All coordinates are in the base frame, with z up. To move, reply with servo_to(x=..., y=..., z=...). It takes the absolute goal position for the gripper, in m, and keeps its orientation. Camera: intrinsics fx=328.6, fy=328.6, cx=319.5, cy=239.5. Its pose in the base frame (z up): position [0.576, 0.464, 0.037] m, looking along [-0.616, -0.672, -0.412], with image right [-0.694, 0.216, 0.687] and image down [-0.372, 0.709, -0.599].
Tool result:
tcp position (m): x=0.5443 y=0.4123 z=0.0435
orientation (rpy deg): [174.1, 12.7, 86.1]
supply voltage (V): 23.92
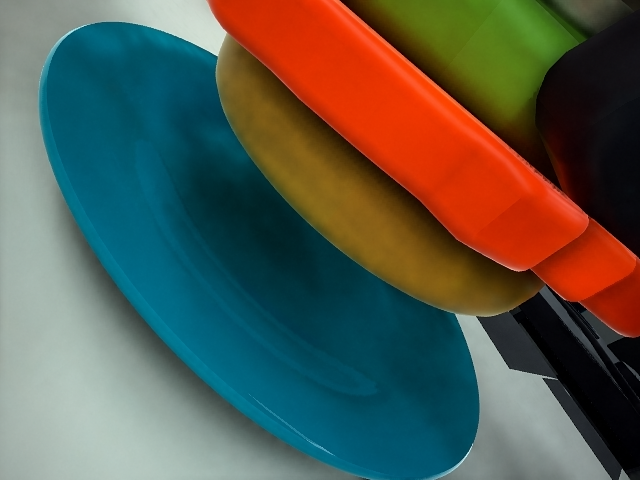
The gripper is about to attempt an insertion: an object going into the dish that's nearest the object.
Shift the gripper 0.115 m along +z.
servo_to(x=0.5443, y=0.4123, z=0.1585)
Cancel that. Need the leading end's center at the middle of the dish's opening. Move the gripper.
servo_to(x=0.5412, y=0.4067, z=0.0311)
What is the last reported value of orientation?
[174.1, 12.7, 86.1]
